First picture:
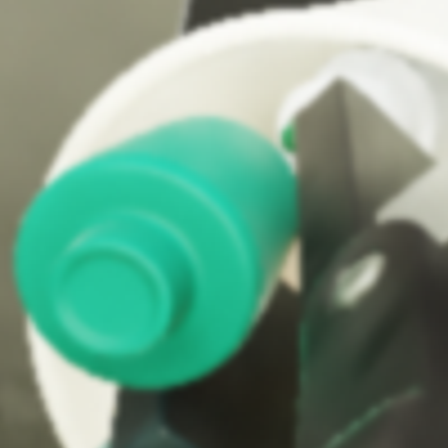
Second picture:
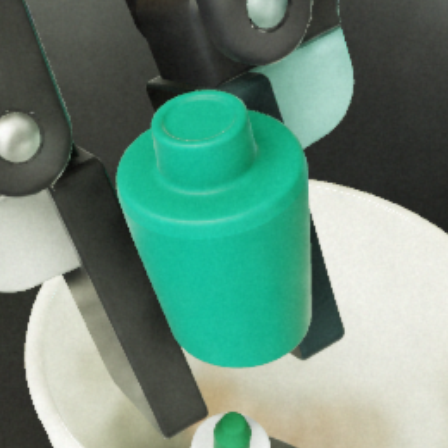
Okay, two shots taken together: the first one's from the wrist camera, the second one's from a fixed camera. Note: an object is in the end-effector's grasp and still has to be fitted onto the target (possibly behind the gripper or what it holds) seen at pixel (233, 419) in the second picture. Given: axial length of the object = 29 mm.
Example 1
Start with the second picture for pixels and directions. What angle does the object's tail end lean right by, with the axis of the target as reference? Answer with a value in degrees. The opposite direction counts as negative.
-8

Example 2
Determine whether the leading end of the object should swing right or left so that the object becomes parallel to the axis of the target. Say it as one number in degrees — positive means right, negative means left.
-8

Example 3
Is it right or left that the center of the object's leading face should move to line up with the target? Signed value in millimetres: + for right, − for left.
-0.5

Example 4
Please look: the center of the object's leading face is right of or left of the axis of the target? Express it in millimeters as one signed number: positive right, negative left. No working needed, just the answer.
0.5

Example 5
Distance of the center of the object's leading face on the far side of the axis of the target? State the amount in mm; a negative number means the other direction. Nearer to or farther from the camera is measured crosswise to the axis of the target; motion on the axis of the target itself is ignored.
0.4

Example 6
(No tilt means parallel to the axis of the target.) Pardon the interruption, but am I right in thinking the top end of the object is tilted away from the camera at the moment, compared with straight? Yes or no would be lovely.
No

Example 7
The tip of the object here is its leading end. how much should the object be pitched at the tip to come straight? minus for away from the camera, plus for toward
+2°
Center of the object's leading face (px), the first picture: (214, 199)
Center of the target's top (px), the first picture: (295, 141)
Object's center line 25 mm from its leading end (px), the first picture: (118, 279)
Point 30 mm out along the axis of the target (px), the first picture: (169, 229)
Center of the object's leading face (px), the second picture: (239, 317)
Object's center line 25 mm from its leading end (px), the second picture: (208, 149)
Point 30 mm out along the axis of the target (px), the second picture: (236, 255)
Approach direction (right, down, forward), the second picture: [0.08, 0.67, 0.74]
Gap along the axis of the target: 19.7 mm
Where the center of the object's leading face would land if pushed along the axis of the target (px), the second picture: (237, 417)
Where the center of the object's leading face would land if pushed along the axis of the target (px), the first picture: (291, 145)
